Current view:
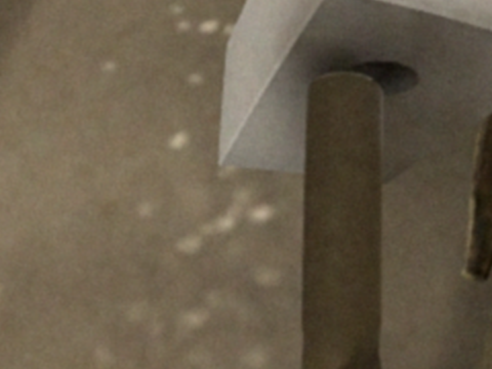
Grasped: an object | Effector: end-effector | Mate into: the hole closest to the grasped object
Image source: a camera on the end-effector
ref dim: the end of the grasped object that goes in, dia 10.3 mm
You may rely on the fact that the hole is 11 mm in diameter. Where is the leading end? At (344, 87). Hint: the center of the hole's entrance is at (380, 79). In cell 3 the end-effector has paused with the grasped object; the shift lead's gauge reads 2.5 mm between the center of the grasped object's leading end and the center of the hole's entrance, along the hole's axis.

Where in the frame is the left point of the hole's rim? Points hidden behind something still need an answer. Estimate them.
(340, 78)
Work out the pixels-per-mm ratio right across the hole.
7.1
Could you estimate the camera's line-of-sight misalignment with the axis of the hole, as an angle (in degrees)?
62
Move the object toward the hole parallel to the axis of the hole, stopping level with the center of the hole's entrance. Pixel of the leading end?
(344, 72)
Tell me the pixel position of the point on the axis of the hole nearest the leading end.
(380, 93)
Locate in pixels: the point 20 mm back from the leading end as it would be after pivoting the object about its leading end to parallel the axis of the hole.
(342, 220)
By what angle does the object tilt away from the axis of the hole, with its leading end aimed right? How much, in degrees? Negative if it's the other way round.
0
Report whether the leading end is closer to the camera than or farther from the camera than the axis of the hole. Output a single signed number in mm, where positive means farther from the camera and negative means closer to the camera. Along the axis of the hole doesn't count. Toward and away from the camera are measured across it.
-2.1
